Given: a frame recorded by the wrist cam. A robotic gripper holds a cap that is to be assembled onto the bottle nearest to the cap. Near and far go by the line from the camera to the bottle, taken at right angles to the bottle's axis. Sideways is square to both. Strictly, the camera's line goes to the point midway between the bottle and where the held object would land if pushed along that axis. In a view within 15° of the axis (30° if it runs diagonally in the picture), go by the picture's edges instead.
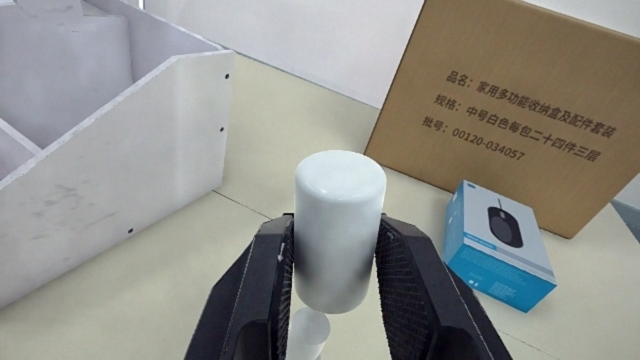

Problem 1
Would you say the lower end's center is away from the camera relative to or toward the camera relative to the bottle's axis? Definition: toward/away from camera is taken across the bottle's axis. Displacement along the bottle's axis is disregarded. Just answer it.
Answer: away
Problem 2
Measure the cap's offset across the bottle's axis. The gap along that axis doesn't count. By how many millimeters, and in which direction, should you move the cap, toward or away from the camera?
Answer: 2 mm toward the camera
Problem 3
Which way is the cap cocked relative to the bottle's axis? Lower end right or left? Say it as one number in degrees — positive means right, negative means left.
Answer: +12
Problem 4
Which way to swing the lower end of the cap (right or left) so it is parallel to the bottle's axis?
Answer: left
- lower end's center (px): (331, 281)
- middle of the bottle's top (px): (311, 323)
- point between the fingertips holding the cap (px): (332, 218)
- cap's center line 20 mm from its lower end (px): (335, 235)
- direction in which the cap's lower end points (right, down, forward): [-0.04, 0.83, 0.55]
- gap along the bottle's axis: 23 mm
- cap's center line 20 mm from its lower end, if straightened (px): (350, 239)
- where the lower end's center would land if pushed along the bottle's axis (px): (313, 320)
